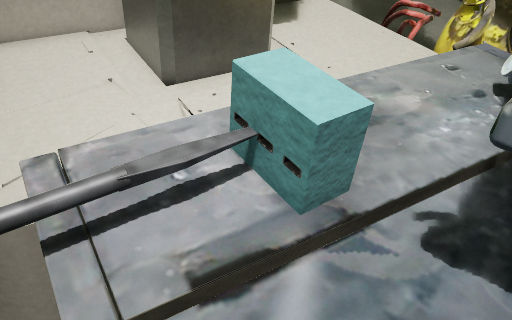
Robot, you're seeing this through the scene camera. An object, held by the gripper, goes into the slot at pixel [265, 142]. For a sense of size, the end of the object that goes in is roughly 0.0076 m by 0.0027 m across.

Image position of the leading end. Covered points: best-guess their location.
(253, 130)
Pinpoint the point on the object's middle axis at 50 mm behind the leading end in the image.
(120, 177)
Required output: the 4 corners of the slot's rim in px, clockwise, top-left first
(258, 132), (272, 145), (271, 152), (257, 140)
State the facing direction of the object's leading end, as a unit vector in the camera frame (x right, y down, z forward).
[0.81, -0.32, 0.50]
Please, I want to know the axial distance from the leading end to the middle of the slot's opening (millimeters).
1 mm
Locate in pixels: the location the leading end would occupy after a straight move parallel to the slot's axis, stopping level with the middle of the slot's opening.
(255, 130)
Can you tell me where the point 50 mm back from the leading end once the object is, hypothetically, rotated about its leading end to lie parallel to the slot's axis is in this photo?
(120, 177)
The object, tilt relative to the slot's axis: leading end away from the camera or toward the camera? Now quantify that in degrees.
away, 1°
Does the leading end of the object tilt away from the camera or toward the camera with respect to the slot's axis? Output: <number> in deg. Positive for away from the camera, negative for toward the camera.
1
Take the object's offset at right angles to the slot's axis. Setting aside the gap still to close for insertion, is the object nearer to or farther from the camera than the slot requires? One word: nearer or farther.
farther
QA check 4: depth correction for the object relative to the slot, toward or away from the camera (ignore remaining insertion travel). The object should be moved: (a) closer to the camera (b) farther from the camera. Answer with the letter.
a
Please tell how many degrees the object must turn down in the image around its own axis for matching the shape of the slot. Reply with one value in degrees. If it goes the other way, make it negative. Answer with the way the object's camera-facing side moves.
-1
